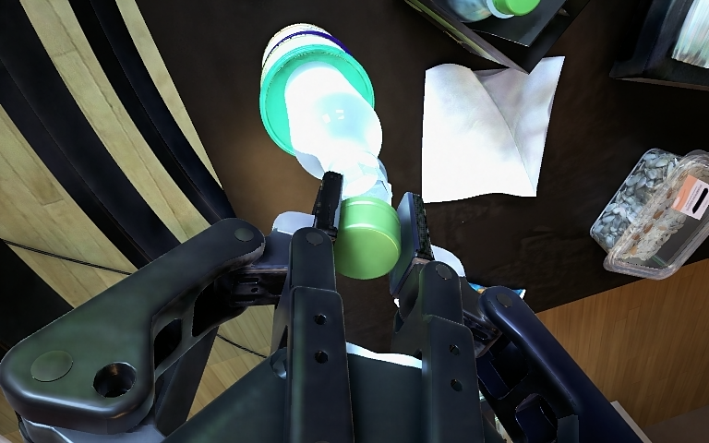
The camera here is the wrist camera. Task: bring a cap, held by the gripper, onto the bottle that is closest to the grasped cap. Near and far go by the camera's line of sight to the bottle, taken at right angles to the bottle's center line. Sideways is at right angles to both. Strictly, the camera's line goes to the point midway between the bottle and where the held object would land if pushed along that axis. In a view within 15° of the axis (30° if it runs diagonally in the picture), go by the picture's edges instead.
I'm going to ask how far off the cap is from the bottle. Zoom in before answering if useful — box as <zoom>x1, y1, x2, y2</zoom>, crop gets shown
<zoom>270, 150, 430, 310</zoom>
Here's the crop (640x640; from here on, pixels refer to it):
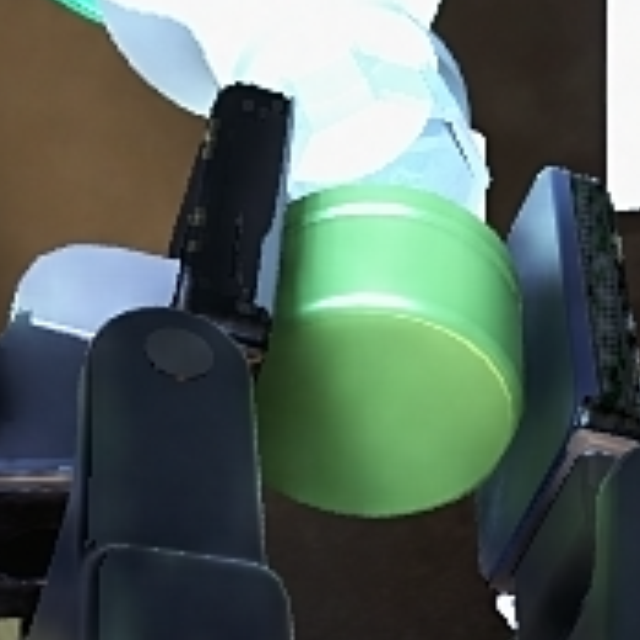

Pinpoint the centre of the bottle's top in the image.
[381, 191]

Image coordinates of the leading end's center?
[375, 297]

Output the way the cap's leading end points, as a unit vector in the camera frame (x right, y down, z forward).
[0.06, -0.65, 0.76]

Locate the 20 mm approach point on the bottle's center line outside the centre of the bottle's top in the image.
[431, 298]

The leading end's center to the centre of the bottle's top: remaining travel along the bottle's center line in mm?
11 mm

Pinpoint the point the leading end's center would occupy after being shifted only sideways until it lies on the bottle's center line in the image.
[408, 248]

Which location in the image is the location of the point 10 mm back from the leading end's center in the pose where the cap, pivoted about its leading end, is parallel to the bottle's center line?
[400, 357]

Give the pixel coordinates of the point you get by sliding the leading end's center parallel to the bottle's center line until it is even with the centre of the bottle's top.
[351, 238]

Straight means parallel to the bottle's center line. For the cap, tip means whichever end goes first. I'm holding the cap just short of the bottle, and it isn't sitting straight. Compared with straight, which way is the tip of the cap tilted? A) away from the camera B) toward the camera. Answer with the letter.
B

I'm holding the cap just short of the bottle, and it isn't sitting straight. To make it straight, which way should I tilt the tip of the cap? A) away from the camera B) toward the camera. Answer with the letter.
A

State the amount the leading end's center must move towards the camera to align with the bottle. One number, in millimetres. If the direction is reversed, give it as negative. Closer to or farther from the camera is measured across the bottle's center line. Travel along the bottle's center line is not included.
4

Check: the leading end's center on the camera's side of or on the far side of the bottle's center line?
far side

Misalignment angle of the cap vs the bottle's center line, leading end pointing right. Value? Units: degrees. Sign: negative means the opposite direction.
16.8

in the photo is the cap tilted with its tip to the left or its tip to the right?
right
